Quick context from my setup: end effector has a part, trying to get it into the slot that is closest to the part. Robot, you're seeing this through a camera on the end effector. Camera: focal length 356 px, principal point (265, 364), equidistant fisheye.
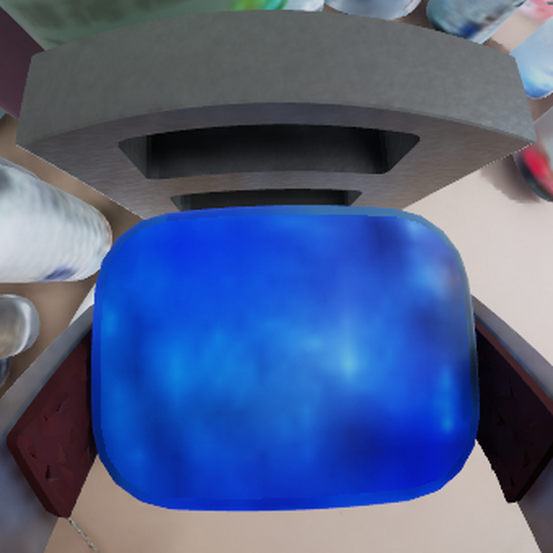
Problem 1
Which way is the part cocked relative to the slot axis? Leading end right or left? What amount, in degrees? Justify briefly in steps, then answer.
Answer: Leading end at (280, 231)
50 mm back along its center line: (288, 490)
If it were straight, that would be at (286, 468)
The difference has a component of 0.2 px right
At about 4.88 px/mm, that's 0.2 / 4.88 = 0.0 mm
Its tail end leans asin(0.0 / 50) = 0° that way
Answer: 0°
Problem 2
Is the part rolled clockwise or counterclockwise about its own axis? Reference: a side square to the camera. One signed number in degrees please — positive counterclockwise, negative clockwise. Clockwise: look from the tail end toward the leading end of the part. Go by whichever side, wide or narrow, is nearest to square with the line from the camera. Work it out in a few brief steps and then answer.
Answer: Across its leading end, its midline runs from (154, 239) to (404, 233)
Square to the camera, that would run from (155, 241) to (405, 232)
So it's rolled about 2° clockwise
Answer: -2
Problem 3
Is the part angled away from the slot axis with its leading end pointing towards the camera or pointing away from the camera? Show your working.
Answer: If it were straight, the part would be seen about 80° from end-on
It's seen about 66° from end-on
Its tail end leans 80 - 66 = 14° towards the camera, so its leading end points away from the camera
Answer: Away
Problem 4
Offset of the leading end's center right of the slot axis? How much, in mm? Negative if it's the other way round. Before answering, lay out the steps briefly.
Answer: Leading end at (280, 231), slot at (269, 151)
Gap along the axis ≈ 22.9 mm
Pushed straight in, it lands at (275, 127)
Its miss has a component of 7.1 px right
Scale that way ≈ 4.5 px/mm
Offset = 7.1 / 4.5 = 1.6 mm
Answer: 1.6
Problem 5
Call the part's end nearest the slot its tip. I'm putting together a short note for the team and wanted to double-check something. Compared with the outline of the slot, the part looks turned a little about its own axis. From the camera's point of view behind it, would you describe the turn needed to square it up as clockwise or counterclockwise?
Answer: Clockwise
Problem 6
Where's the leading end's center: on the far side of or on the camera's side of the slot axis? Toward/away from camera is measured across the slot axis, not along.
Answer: Camera's side
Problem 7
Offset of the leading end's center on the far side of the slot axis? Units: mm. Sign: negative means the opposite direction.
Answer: -13.5
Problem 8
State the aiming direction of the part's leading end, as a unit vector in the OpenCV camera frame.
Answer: [-0.03, -1.00, 0.04]
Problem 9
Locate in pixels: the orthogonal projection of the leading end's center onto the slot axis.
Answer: (273, 241)
